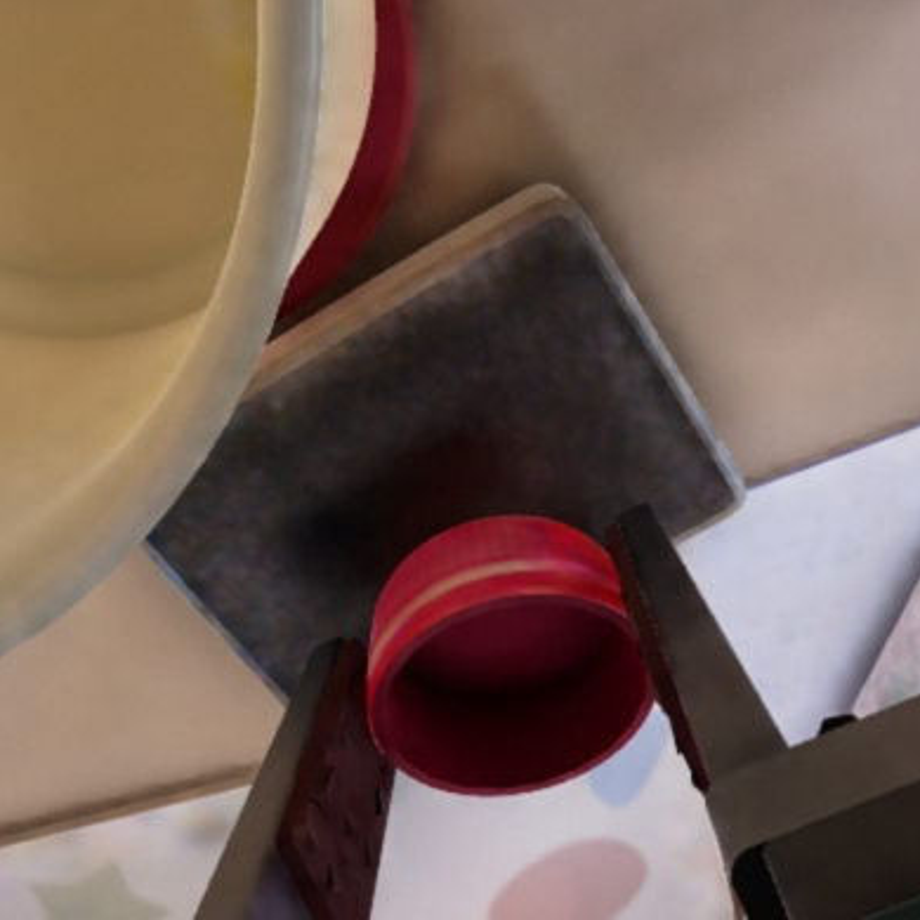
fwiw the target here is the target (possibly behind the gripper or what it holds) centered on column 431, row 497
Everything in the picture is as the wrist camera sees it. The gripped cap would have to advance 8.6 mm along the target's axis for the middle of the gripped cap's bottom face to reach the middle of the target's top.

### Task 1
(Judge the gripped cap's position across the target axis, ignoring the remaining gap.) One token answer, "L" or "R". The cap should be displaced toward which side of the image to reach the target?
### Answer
L

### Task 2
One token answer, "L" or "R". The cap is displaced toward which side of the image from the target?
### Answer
R

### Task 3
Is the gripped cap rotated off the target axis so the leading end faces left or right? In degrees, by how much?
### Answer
3 deg left

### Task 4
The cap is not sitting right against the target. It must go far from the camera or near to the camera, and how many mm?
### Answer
Near to the camera, by 16.0 mm.

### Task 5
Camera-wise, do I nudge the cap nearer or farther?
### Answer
nearer

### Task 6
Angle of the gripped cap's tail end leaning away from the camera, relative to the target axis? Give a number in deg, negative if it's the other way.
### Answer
10
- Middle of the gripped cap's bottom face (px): [499, 608]
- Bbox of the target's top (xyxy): [78, 181, 756, 756]
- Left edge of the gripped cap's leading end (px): [375, 627]
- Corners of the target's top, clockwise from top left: [78, 487], [565, 181], [756, 506], [321, 756]
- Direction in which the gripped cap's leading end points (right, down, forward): [-0.14, -0.44, 0.89]
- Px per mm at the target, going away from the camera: 5.6
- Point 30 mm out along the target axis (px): [434, 615]
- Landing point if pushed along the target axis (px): [494, 576]
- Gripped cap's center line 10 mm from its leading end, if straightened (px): [505, 651]
